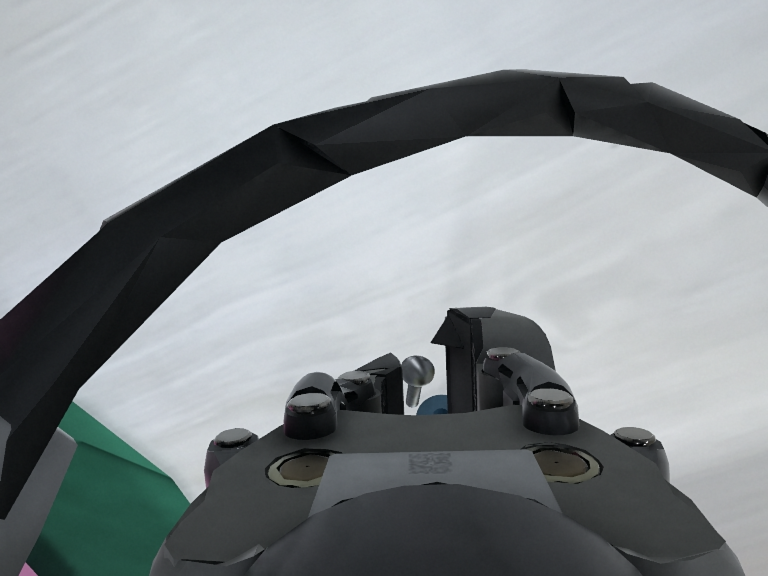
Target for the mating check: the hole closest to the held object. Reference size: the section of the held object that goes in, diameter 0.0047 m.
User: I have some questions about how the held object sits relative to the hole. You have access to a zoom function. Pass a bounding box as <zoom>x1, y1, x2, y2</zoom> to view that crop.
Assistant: <zoom>370, 340, 500, 470</zoom>
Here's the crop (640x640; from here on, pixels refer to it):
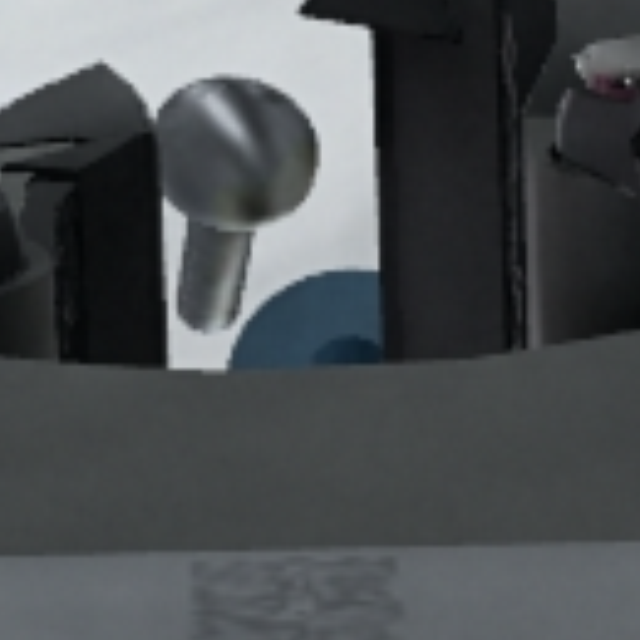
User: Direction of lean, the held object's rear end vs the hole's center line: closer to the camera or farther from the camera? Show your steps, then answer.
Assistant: Leading end at (207, 308)
20 mm back along its center line: (232, 156)
If it were straight, that would be at (167, 147)
The difference has a component of 18.0 px closer to the camera
At about 11.91 px/mm, that's 18.0 / 11.91 = 1.5 mm
Its rear end leans asin(1.5 / 20) = 4° that way, so its leading end points farther from the camera
Final answer: Closer
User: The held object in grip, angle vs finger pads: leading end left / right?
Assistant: Left
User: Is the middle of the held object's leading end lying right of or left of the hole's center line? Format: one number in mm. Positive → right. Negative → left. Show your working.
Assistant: Leading end at (207, 308), hole at (349, 372)
Gap along the axis ≈ 14.8 mm
Pushed straight in, it lands at (232, 414)
Its miss has a component of 122.3 px left
Scale that way ≈ 12.9 px/mm
Offset = 122.3 / 12.9 = 9.5 mm
Final answer: -9.5
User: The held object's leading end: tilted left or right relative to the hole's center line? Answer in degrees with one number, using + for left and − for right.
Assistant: 12
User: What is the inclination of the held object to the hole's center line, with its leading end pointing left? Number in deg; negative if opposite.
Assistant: 12
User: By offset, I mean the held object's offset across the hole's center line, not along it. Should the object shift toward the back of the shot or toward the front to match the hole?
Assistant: Toward the back
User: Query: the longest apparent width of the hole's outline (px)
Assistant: 84
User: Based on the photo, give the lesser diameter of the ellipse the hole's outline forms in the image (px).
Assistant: 73
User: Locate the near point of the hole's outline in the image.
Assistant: (357, 409)
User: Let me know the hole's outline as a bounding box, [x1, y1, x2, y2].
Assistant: [307, 336, 391, 409]
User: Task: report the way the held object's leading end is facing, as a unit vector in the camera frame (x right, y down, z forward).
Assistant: [-0.05, 0.68, 0.74]
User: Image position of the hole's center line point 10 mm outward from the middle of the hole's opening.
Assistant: (336, 301)
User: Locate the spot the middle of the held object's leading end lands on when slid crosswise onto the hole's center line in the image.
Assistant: (329, 265)
